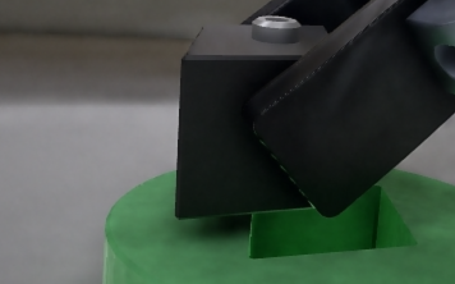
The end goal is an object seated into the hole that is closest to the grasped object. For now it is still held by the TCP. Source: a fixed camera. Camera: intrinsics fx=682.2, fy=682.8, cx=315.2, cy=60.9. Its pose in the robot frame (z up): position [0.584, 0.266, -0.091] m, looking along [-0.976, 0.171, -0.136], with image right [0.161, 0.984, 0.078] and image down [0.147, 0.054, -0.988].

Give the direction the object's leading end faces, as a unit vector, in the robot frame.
[-0.09, 0.01, -1.00]

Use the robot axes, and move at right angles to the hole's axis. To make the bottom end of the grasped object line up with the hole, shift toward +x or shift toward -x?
+x

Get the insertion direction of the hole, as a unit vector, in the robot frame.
[0.00, 0.00, -1.00]

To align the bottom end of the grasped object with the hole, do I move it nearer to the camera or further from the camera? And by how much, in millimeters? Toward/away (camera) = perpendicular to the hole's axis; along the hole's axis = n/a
nearer, 1 mm

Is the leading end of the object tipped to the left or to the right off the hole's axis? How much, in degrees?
0°

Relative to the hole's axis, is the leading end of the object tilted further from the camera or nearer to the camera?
further

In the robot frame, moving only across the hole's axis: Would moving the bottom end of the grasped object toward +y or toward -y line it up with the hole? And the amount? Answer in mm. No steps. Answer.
+y, 12 mm

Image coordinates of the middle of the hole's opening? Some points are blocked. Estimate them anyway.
(325, 216)

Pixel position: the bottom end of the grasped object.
(254, 180)

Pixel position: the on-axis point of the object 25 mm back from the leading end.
(264, 37)

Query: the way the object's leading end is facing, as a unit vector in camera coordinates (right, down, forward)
[-0.08, 0.97, 0.22]

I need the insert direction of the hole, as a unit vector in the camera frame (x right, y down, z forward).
[-0.08, 0.99, 0.14]

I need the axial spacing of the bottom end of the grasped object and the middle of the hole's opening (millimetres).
5 mm

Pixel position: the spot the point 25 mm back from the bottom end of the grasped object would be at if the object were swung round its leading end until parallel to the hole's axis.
(264, 35)

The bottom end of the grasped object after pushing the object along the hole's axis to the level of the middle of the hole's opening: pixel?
(252, 208)
